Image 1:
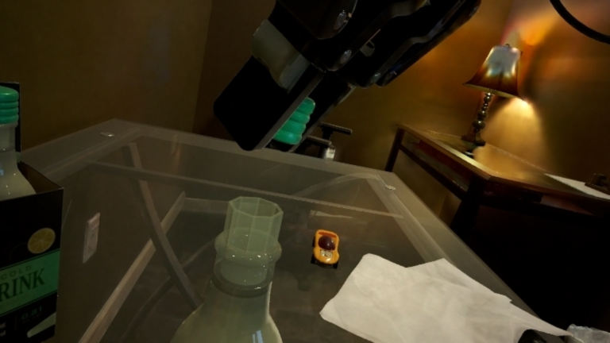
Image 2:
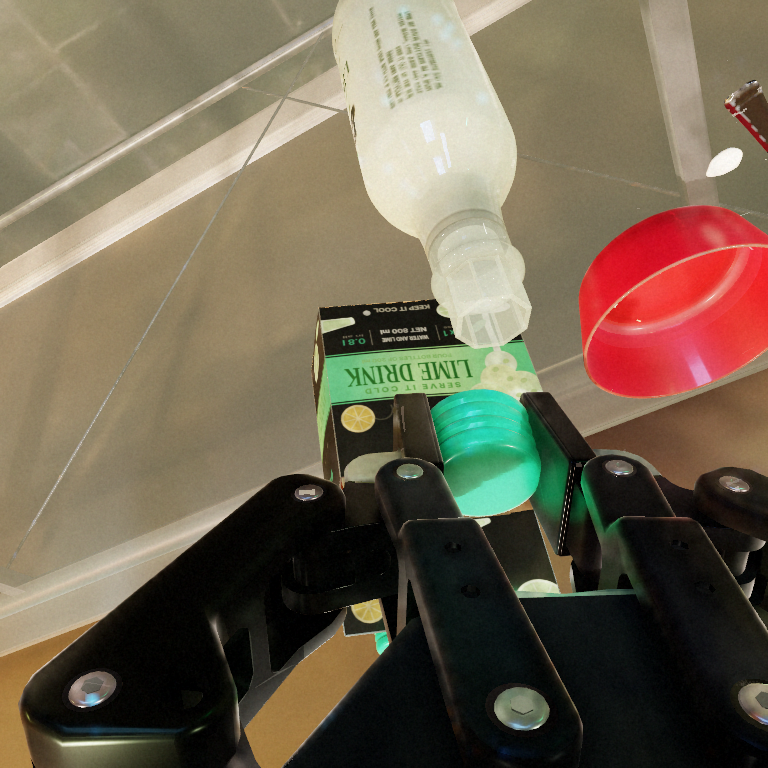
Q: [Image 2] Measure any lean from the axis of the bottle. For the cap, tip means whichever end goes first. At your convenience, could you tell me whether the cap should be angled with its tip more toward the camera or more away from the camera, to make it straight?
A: Toward

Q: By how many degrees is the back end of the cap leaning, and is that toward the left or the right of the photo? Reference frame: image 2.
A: 3°, toward the left.

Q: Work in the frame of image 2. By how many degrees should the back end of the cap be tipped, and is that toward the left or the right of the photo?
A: 3°, toward the right.

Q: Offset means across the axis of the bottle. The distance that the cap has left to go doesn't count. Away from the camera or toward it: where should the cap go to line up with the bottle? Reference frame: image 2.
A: Toward it

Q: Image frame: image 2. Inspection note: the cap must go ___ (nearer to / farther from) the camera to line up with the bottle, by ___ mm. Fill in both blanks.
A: Nearer to, 3.3 mm

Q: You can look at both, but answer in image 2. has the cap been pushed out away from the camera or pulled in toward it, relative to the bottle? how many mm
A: pushed out away from the camera, 3.3 mm

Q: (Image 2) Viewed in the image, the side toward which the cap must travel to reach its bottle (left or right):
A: Right

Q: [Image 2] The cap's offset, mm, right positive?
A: -11.7 mm

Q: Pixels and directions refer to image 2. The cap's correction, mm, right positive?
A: 11.7 mm
